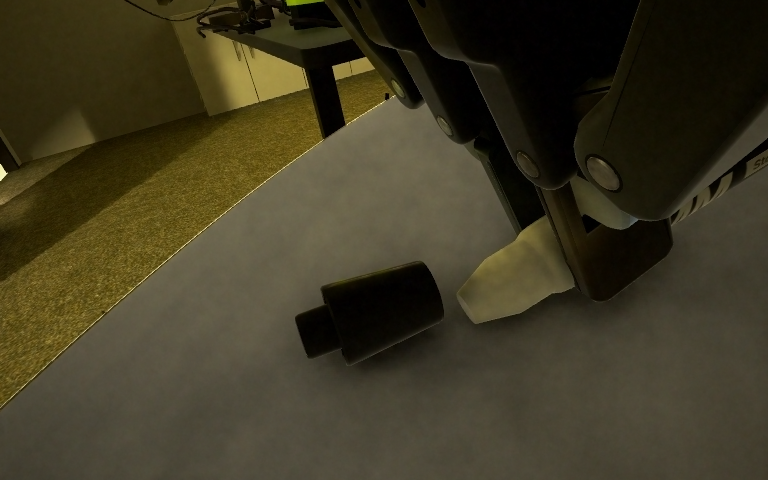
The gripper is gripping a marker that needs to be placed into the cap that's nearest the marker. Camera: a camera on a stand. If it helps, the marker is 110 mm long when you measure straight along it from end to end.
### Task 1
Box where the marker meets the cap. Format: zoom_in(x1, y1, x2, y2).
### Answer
zoom_in(390, 210, 580, 400)
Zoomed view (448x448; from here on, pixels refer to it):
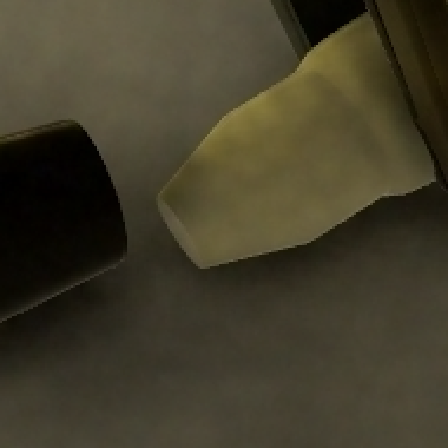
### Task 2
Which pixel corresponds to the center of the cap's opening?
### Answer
(90, 191)
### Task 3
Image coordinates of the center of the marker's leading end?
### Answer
(179, 232)
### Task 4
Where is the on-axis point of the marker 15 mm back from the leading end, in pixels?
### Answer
(308, 151)
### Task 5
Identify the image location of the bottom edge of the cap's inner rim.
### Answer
(118, 262)
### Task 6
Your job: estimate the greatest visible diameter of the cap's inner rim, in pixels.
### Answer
150 px
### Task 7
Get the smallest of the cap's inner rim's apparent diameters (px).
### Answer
37 px
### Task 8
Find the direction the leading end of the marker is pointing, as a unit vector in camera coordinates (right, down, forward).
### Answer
[-0.86, 0.51, -0.09]
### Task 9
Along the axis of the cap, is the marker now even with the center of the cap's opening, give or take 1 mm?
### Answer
No
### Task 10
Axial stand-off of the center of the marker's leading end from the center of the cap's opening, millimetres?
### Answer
6.4 mm
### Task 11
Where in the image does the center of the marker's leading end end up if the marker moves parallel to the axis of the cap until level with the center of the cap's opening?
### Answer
(119, 255)
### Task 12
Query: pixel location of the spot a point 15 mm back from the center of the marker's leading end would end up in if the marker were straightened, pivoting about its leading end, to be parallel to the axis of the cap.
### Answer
(314, 180)
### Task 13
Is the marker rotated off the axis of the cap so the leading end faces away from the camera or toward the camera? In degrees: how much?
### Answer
Away, 8°
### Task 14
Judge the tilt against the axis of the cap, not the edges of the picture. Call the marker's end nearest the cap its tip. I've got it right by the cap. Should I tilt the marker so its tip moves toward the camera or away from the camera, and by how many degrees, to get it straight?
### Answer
Tip toward the camera, 8°
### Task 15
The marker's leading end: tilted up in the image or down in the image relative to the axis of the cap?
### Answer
Down
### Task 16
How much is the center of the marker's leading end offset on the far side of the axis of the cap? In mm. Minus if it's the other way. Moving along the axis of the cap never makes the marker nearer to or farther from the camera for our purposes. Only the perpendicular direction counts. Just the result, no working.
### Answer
-1.3
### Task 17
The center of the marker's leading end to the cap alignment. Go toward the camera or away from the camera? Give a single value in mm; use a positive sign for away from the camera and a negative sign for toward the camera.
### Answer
1.3
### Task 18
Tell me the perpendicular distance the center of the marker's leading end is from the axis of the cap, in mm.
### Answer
6.8 mm
